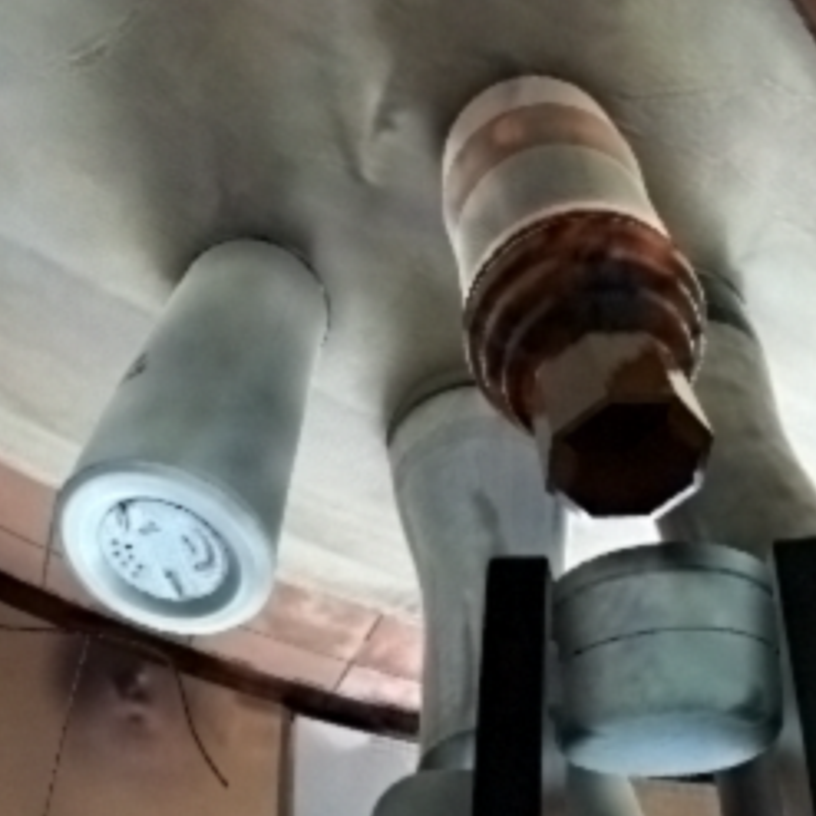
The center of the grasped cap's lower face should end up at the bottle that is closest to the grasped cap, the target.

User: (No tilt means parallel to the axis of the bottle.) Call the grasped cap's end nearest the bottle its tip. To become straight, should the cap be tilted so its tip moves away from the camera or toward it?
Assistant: It should be tilted so its tip moves away from the camera.
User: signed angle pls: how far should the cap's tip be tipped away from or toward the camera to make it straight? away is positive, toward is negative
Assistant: +11°
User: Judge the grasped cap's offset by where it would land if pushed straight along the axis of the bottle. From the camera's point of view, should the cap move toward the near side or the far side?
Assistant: Toward the near side.
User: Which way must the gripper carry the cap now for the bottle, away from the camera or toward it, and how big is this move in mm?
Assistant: Toward the camera, 8.1 mm.
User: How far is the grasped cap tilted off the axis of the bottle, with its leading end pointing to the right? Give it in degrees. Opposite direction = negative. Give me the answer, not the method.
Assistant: 13
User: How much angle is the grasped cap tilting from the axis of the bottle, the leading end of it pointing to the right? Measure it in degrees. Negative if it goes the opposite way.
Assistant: 13
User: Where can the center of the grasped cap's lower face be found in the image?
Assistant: x=662, y=598
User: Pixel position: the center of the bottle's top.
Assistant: x=630, y=463
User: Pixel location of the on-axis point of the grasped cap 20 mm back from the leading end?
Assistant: x=671, y=747
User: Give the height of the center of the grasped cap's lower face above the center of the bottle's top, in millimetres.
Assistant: 18.0 mm
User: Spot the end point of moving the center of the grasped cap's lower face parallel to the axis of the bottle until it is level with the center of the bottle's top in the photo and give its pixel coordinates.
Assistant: x=632, y=507
